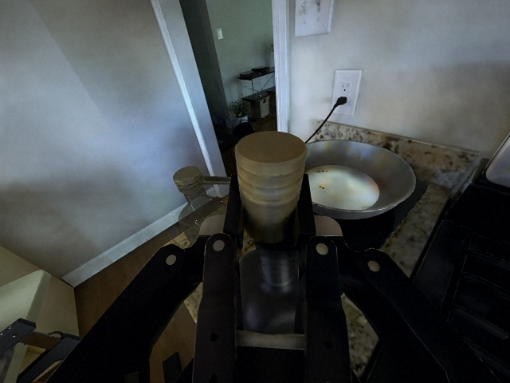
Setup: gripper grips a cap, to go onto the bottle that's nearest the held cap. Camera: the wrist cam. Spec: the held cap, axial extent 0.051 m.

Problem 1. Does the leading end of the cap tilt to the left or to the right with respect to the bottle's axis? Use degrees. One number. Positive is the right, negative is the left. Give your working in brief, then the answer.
Leading end at (268, 222)
50 mm back along its center line: (270, 147)
If it were straight, that would be at (260, 147)
The difference has a component of 10.5 px to the right
At about 2.31 px/mm, that's 10.5 / 2.31 = 4.5 mm
Its back end leans asin(4.5 / 50) = 5° that way, so its leading end points to the left
Final answer: -5

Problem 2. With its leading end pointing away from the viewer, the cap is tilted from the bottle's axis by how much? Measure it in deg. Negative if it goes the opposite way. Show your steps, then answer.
If it were straight, the cap would be seen about 40° from end-on
It's seen about 40° from end-on
Its back end leans 40 - 40 = 0°
Final answer: 0

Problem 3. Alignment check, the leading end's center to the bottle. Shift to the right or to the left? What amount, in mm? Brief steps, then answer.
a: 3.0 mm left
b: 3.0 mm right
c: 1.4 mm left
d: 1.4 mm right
Leading end at (268, 222), bottle at (274, 226)
Gap along the axis ≈ 7.5 mm
Pushed straight on, it lands at (269, 230)
Its miss has a component of 4.8 px to the left
Scale that way ≈ 1.58 px/mm
Offset = 4.8 / 1.58 = 3.0 mm
Final answer: b
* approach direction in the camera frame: [0.12, 0.76, 0.64]
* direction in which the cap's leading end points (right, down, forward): [0.03, 0.76, 0.65]
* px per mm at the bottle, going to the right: 1.6
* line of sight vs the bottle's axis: 39°
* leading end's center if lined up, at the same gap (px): (273, 219)
